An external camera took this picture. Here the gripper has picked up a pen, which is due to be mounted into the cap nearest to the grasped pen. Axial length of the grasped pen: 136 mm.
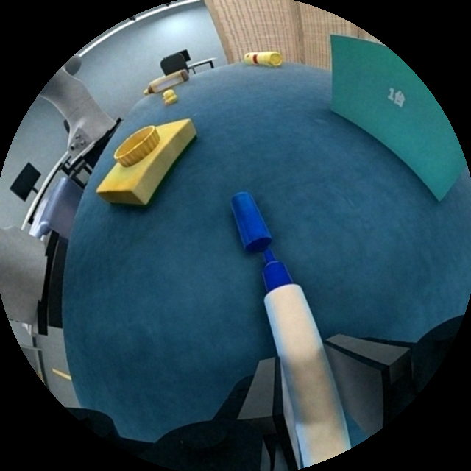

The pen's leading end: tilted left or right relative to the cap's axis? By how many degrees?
right, 0.9°
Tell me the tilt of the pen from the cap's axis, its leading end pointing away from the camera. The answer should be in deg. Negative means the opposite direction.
+19.6
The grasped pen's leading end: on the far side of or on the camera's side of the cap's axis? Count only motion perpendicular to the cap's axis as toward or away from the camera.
camera's side
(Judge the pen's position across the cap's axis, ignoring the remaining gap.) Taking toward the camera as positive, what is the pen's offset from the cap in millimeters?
3 mm
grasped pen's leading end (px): [267, 252]
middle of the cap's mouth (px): [258, 245]
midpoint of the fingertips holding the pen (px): [309, 381]
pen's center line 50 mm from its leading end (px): [305, 365]
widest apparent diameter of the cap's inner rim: 27 px
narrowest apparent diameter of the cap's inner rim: 11 px
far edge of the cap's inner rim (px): [260, 249]
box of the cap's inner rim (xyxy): [246, 237, 271, 251]
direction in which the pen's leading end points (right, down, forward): [-0.14, -0.65, 0.74]
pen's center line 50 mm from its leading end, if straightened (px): [304, 357]
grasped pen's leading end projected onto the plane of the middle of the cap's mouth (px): [262, 240]
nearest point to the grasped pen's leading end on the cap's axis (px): [263, 256]
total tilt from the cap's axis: 19.6°
